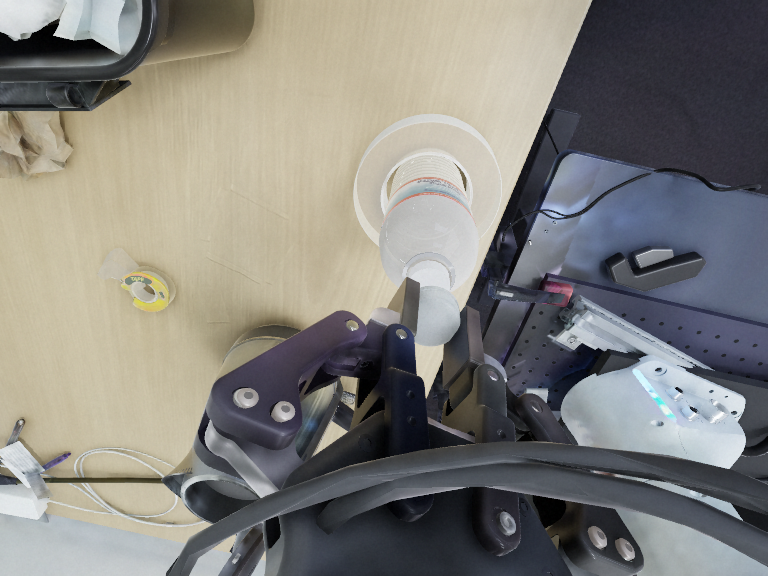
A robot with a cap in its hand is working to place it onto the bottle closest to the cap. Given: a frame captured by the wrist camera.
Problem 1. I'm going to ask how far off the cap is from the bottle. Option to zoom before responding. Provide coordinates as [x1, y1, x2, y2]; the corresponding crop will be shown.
[370, 250, 480, 360]
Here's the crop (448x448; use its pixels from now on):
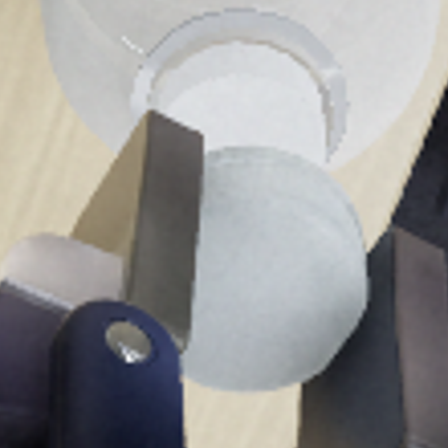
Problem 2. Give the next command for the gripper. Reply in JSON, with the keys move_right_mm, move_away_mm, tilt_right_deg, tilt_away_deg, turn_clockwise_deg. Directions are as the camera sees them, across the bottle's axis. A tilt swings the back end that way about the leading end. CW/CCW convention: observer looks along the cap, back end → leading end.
{"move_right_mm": -0.3, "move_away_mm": -2.1, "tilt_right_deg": -1, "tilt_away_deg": 3, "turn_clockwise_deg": 0}
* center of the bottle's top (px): [240, 150]
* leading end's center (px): [244, 249]
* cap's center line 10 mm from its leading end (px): [247, 294]
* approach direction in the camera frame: [0.09, -0.51, 0.86]
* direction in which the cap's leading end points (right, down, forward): [0.07, -0.46, 0.88]
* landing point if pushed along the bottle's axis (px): [242, 164]
